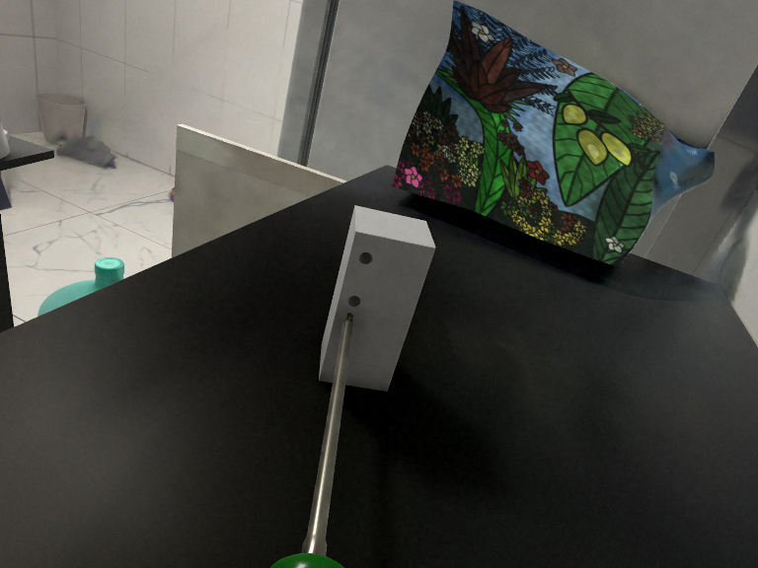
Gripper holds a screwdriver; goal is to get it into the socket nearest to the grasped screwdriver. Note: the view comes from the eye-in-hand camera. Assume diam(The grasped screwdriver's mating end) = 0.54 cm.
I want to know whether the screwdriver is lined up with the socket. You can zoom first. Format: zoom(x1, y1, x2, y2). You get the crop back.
zoom(310, 270, 410, 370)
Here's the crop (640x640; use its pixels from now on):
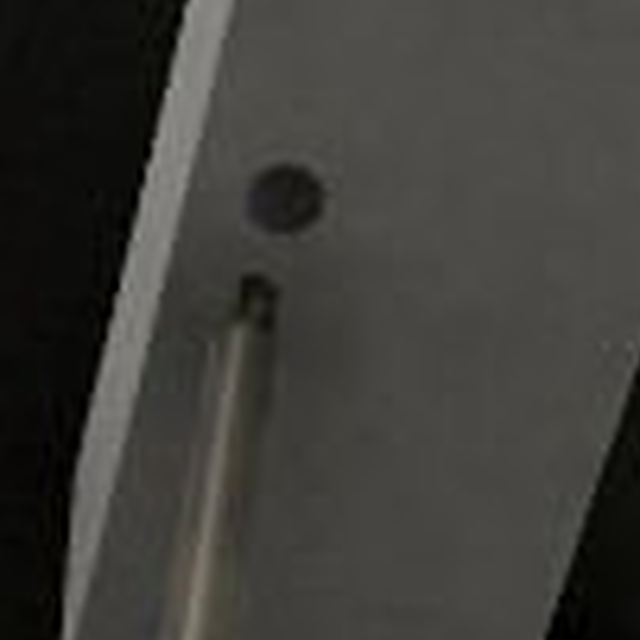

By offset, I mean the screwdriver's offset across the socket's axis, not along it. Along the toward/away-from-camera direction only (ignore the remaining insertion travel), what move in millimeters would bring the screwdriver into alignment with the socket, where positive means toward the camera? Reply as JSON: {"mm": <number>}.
{"mm": 6}

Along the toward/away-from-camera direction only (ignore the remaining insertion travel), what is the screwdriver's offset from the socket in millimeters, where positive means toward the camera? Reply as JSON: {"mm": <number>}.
{"mm": -6}

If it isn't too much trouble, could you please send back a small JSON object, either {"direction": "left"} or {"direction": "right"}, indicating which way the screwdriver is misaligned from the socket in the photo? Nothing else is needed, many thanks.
{"direction": "left"}

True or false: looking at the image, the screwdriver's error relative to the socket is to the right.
False

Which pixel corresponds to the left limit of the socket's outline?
(244,200)

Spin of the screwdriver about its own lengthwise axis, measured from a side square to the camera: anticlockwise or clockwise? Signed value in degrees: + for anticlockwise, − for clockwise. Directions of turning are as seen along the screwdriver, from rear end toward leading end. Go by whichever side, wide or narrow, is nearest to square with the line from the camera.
-2.6

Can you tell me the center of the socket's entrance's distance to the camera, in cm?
26.6 cm

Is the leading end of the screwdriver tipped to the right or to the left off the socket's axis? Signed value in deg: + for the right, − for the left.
4.2

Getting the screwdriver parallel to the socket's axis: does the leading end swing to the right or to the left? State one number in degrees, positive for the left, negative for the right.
4.2

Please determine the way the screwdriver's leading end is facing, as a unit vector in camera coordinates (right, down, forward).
[0.02, -0.41, 0.91]

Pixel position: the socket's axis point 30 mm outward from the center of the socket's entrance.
(289,404)

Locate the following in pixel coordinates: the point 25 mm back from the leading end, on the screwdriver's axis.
(231,427)

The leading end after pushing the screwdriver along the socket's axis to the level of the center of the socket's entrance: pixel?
(255,263)

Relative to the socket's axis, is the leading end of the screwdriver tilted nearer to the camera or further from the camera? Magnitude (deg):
5.0 degrees further

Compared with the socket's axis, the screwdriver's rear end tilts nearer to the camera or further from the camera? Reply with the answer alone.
Nearer

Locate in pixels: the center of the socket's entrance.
(285,199)

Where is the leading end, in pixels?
(255,277)

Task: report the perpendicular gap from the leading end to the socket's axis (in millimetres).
7
